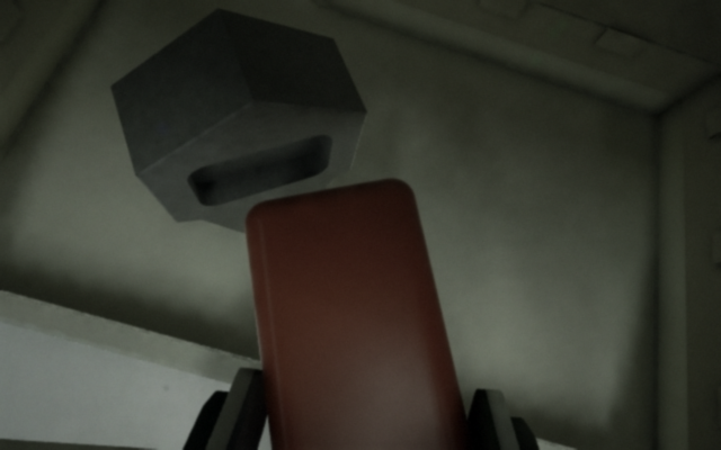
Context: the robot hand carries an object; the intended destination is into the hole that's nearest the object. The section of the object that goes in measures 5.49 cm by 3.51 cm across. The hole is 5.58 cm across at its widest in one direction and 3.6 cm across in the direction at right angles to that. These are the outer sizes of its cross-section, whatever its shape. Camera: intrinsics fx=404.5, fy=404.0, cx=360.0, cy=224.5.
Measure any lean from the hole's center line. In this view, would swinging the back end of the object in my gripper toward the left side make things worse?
Yes
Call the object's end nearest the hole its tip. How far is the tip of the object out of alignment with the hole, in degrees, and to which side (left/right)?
11 degrees, right
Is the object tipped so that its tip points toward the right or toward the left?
Its tip points toward the right.
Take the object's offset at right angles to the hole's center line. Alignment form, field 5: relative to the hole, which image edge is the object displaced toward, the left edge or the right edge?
Right edge
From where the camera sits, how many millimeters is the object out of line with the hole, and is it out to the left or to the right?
19 mm, to the right
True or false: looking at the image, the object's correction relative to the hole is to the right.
False
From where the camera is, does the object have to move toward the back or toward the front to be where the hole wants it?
back
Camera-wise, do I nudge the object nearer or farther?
farther
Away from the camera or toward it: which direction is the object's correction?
Away from the camera.
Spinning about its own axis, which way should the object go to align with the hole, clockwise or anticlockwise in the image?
It should go clockwise.
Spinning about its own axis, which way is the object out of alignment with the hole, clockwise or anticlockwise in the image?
It's out anticlockwise.
